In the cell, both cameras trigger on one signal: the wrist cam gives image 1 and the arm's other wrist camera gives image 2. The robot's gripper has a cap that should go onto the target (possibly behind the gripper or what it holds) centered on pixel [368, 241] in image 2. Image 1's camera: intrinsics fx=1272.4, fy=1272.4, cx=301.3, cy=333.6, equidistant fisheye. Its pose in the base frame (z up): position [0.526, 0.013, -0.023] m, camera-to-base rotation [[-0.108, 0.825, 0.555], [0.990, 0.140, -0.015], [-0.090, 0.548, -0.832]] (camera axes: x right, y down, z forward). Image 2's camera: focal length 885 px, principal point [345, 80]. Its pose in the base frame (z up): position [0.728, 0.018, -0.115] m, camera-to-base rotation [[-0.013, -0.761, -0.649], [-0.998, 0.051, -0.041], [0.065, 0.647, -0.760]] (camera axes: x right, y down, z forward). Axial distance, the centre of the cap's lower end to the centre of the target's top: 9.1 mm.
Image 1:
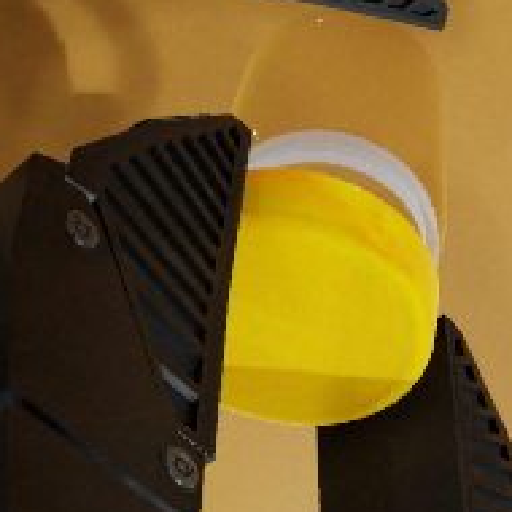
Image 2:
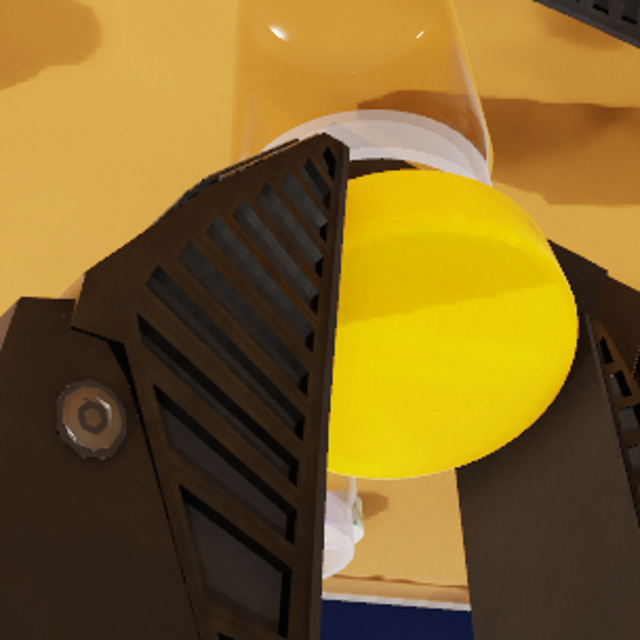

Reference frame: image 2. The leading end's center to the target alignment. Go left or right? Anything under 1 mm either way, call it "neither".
left
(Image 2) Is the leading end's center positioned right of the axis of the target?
yes
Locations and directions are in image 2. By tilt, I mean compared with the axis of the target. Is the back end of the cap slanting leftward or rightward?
It slants rightward.
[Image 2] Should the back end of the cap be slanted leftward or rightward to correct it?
It should be slanted leftward.
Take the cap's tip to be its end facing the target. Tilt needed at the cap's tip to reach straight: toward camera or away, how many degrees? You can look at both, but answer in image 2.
Toward, 13°
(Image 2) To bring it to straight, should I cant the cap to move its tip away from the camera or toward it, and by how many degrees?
Tip toward the camera, 13°
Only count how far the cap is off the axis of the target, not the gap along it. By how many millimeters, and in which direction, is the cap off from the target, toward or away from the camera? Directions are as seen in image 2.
2.1 mm away from the camera
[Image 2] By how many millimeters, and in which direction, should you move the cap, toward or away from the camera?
2.1 mm toward the camera
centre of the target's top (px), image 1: [317, 259]
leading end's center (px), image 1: [294, 276]
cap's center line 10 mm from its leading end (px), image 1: [282, 323]
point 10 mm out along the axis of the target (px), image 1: [311, 292]
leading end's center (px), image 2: [396, 301]
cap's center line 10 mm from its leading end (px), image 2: [408, 353]
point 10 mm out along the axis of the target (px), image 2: [375, 299]
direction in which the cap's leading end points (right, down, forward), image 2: [-0.11, -0.45, 0.89]
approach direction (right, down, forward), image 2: [-0.06, -0.65, 0.76]
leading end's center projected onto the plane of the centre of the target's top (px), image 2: [389, 248]
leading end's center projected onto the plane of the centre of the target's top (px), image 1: [299, 246]
